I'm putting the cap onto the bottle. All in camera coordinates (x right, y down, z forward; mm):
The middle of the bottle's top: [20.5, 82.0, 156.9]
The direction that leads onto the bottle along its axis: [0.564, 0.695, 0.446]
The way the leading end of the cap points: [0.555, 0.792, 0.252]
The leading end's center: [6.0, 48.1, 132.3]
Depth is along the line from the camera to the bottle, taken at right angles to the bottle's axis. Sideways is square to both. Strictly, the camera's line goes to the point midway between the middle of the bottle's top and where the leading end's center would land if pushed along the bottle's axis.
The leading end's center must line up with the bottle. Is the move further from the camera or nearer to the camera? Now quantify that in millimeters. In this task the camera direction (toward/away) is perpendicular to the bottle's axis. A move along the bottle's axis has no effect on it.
9 mm further

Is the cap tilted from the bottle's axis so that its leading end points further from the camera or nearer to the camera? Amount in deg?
10 degrees nearer

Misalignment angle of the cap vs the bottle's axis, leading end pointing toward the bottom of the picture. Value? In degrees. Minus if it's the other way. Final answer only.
7

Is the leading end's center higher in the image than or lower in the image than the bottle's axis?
higher
